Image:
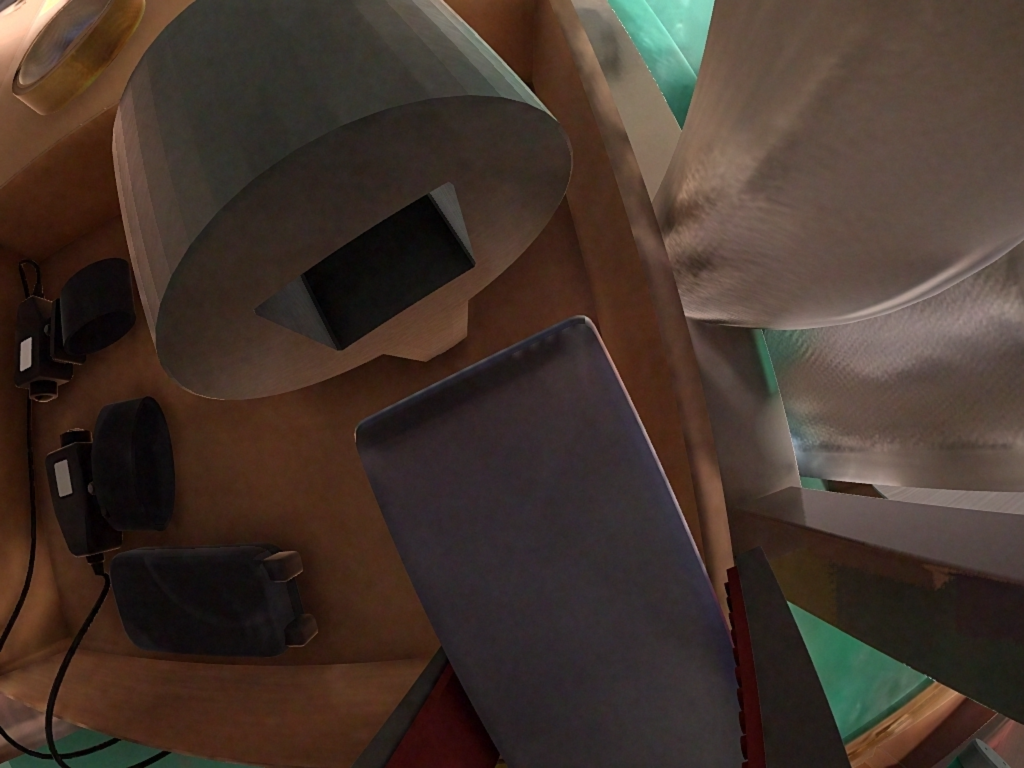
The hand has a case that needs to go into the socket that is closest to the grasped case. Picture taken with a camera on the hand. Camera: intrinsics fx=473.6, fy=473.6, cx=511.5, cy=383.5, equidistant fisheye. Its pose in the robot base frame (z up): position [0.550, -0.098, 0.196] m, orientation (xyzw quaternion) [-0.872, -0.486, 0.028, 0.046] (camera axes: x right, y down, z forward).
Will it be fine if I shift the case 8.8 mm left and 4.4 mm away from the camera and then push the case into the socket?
Not yet. Tilt the case's rear end 8 degrees right and 5 degrees away from the camera, pivoting on its leading end. Turn it 8 degrees clockwise, as seen from its rear end. Then make that move, and slide it straight in.
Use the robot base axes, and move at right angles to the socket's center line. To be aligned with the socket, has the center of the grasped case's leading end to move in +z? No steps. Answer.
no
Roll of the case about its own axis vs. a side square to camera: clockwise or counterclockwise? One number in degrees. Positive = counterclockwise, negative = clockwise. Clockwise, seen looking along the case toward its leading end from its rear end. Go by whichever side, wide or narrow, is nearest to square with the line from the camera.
+10
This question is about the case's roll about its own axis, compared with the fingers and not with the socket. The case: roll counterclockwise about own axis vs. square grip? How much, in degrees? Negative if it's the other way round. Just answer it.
-14
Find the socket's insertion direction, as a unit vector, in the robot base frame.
[-1.00, 0.00, 0.00]
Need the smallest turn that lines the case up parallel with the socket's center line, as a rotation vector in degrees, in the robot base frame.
[0, 5, 8]
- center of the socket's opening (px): [382, 282]
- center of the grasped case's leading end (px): [492, 385]
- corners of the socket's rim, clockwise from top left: [250, 311], [452, 179], [476, 265], [340, 351]
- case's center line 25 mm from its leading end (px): [543, 499]
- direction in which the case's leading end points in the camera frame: [-0.40, -0.90, 0.19]
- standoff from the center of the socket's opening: 33.5 mm
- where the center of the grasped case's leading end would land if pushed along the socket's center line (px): [412, 255]
